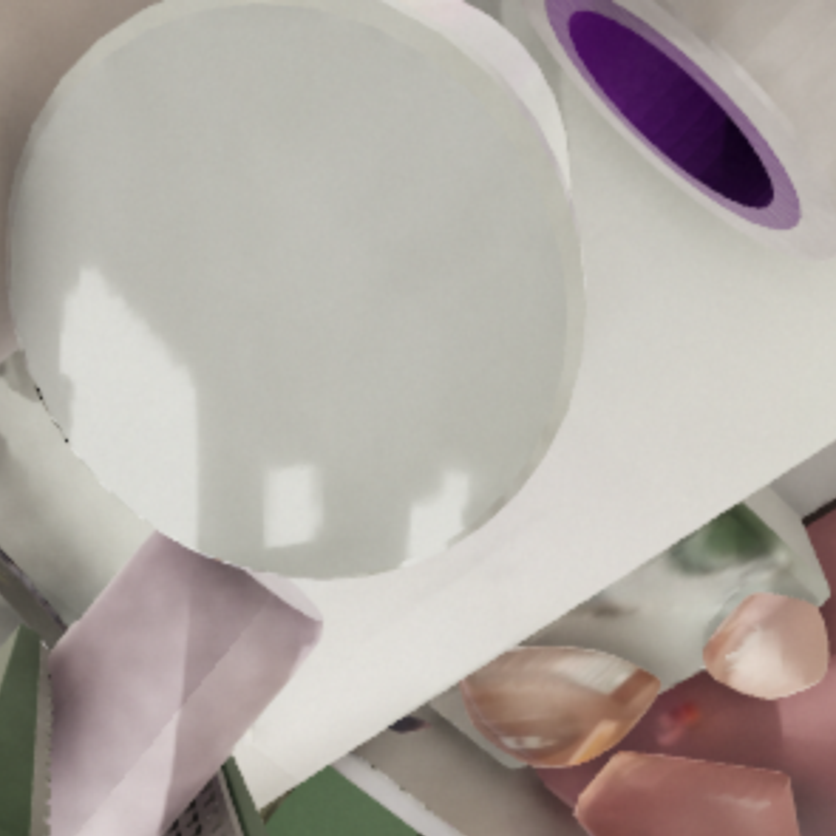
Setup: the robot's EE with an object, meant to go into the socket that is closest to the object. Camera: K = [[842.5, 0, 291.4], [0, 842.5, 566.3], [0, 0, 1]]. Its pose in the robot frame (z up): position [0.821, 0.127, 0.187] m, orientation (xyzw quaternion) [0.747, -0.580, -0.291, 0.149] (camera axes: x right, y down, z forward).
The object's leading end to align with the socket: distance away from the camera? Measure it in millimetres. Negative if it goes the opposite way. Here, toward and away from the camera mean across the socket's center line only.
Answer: -2.0
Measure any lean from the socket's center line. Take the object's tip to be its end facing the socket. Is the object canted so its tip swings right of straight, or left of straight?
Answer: Left
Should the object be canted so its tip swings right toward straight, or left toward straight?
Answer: Right
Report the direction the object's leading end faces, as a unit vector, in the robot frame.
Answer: [0.76, -0.40, -0.51]
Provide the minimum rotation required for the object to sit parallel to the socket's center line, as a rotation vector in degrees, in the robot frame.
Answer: [-8, -14, 0]
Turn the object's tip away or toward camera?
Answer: toward
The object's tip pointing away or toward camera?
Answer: away
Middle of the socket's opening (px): (667, 114)
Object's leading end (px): (256, 563)
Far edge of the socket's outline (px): (645, 137)
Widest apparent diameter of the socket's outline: 275 px
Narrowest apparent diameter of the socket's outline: 76 px
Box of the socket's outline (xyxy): [567, 10, 773, 208]
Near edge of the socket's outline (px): (697, 81)
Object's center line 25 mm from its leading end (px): (171, 665)
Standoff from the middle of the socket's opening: 93.7 mm
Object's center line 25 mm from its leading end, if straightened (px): (177, 650)
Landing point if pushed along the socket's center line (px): (664, 116)
